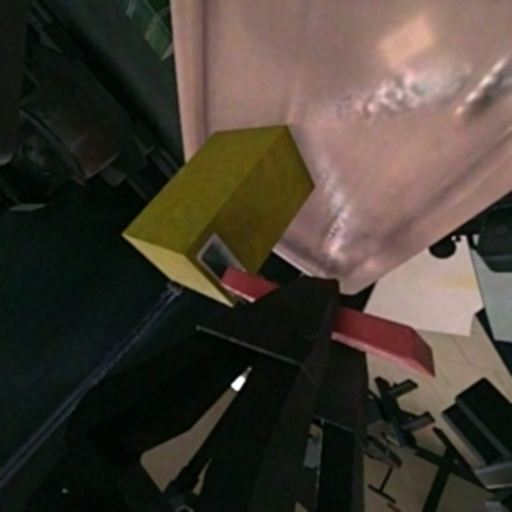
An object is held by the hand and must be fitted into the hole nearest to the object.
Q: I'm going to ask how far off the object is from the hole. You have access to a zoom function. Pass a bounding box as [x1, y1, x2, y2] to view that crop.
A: [140, 150, 450, 460]
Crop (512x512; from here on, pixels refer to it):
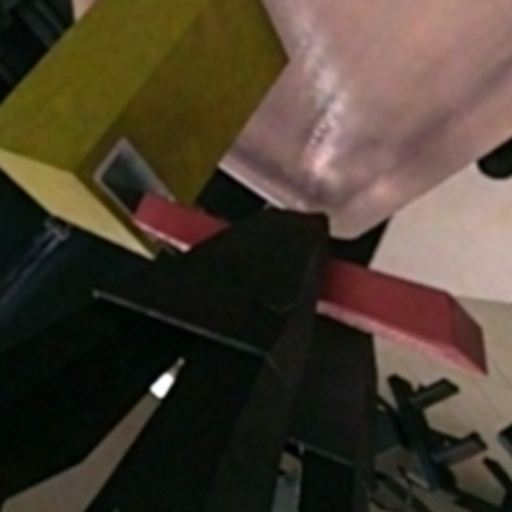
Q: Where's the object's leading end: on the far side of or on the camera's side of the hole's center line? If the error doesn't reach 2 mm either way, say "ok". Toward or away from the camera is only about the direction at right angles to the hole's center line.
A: far side
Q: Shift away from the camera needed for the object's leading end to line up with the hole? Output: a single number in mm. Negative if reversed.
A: -5.1
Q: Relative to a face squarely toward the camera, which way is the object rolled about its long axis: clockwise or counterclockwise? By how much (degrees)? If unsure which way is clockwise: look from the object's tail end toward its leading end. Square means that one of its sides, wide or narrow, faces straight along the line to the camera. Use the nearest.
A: clockwise, 7.0 degrees
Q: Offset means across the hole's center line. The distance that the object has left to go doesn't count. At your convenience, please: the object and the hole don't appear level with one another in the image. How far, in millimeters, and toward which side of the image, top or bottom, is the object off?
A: Toward the bottom, 5.2 mm
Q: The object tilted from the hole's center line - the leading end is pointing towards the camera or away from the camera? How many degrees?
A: away, 0.7 degrees
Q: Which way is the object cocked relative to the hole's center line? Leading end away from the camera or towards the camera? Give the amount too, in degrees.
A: away, 0.7 degrees
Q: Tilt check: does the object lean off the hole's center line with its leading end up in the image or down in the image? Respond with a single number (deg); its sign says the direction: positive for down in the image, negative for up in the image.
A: -0.5
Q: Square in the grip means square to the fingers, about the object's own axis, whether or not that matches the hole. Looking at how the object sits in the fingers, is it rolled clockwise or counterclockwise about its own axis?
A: counterclockwise
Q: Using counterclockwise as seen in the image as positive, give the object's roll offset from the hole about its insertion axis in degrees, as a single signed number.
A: 13.0
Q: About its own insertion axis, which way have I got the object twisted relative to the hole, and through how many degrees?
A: Counterclockwise, through 13.0 degrees.
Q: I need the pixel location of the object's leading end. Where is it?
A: [167, 222]
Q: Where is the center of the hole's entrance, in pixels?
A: [139, 192]
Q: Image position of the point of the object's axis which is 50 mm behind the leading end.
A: [330, 285]
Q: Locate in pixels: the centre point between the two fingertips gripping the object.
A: [341, 253]
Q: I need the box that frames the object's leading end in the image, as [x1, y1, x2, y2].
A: [129, 189, 200, 252]
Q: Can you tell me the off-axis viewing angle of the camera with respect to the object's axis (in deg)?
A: 45.2 degrees
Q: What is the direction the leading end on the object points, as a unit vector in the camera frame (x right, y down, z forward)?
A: [-0.69, -0.20, 0.69]
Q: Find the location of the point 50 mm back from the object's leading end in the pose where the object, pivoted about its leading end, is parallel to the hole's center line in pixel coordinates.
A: [332, 283]
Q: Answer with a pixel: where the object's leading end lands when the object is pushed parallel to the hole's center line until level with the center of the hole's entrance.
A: [146, 214]
